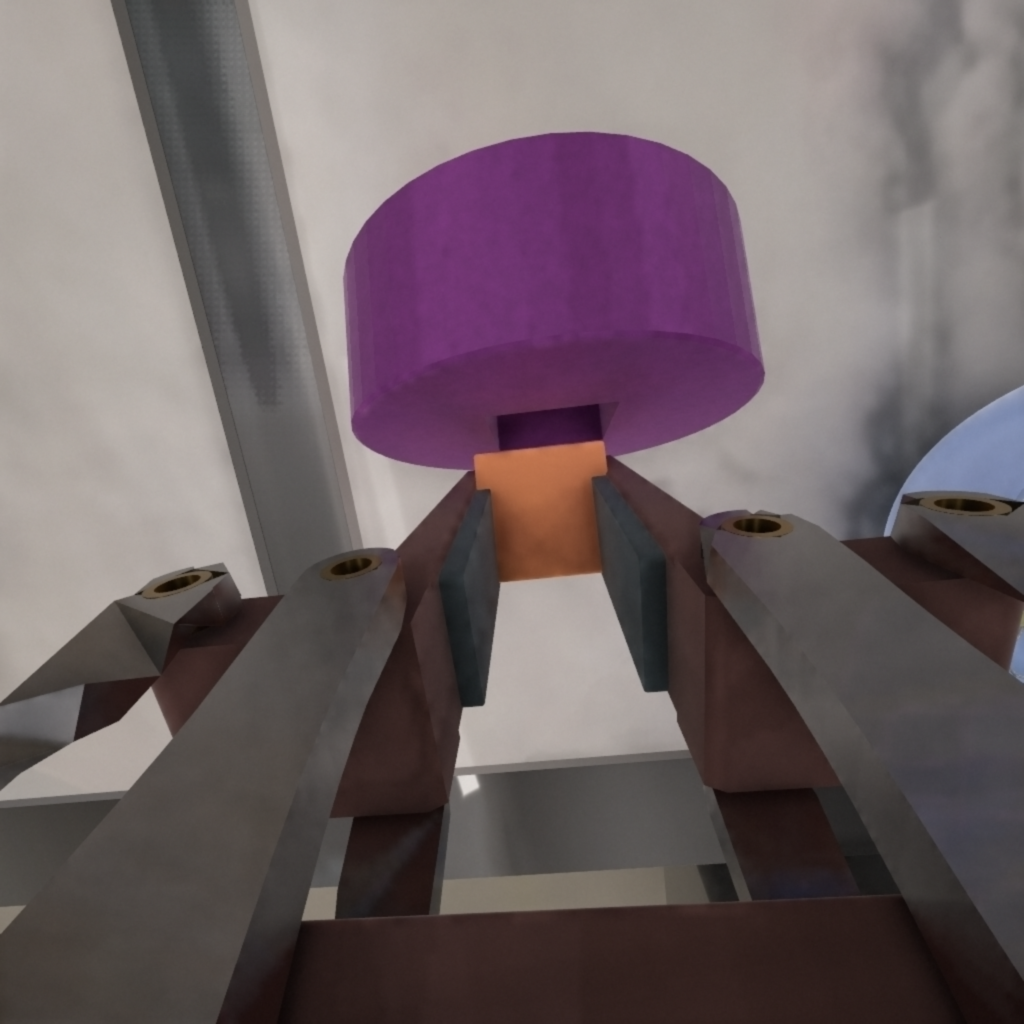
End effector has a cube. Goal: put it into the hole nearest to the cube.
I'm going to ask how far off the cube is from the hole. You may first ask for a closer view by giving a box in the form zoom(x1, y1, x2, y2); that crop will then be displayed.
zoom(380, 310, 670, 600)
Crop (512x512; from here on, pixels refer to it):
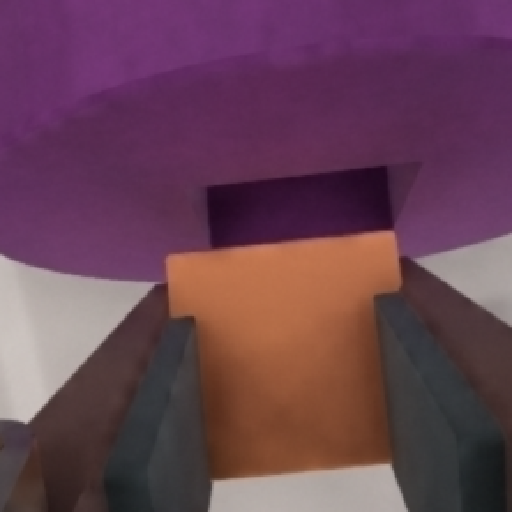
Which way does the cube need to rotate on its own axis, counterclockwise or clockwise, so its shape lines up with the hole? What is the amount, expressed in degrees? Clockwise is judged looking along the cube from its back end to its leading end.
Counterclockwise, 2 deg
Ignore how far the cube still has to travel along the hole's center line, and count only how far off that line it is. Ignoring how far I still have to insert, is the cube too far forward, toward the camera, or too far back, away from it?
It's too far forward.
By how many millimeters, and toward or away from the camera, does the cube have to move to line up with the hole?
4.2 mm away from the camera.
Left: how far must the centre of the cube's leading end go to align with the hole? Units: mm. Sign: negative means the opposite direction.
-4.0
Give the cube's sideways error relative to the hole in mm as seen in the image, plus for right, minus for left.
-4.0 mm
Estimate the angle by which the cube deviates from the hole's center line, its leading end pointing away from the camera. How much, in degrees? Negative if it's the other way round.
0
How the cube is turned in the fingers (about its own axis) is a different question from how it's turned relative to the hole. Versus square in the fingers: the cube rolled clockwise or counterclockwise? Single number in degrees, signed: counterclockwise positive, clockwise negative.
-2
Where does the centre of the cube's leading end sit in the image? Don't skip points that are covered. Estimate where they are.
[278, 268]
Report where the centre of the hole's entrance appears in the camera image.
[302, 211]
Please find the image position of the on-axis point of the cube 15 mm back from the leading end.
[290, 376]
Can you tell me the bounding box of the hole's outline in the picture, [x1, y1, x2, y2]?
[184, 161, 423, 248]
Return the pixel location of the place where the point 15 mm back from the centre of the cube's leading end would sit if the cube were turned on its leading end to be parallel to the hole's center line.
[289, 376]
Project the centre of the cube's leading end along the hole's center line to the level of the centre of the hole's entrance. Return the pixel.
[272, 206]
